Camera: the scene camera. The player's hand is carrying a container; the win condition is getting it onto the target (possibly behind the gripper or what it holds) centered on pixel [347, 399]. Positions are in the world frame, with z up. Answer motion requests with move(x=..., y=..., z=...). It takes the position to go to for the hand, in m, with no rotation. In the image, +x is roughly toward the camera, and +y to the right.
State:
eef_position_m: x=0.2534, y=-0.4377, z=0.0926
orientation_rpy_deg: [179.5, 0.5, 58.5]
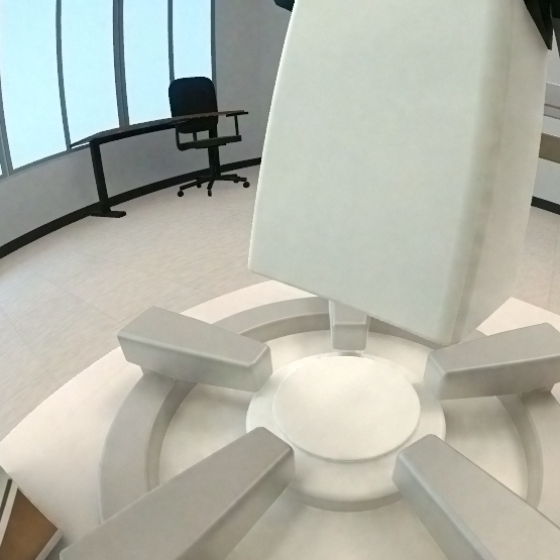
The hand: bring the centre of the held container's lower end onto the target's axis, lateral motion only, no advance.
move(x=0.2453, y=-0.4443, z=0.0926)
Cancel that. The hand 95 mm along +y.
move(x=0.2534, y=-0.3427, z=0.0926)
